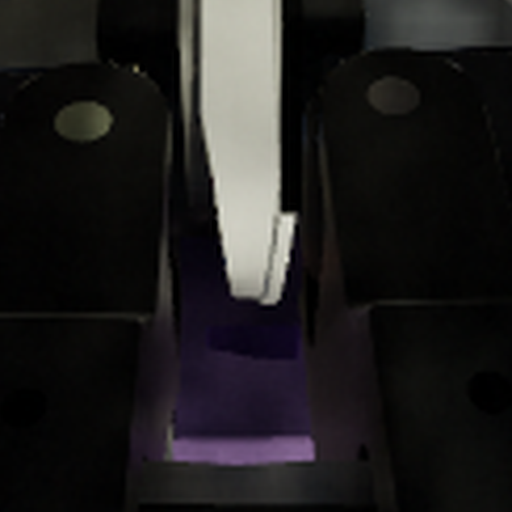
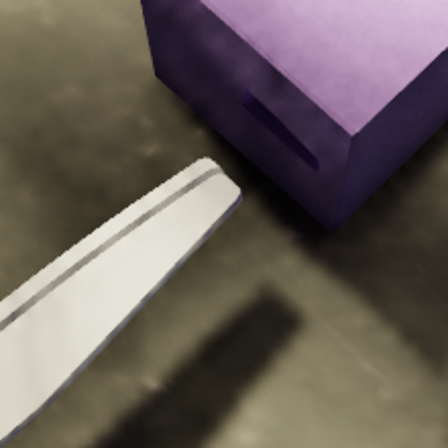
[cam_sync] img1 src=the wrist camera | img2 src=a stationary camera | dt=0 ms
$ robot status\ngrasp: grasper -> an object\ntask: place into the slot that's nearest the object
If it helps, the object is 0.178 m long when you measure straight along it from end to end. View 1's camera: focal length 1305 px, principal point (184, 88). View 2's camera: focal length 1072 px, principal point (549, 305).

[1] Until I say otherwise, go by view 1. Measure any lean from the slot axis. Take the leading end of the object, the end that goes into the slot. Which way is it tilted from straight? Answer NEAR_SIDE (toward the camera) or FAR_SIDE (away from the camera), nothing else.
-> FAR_SIDE
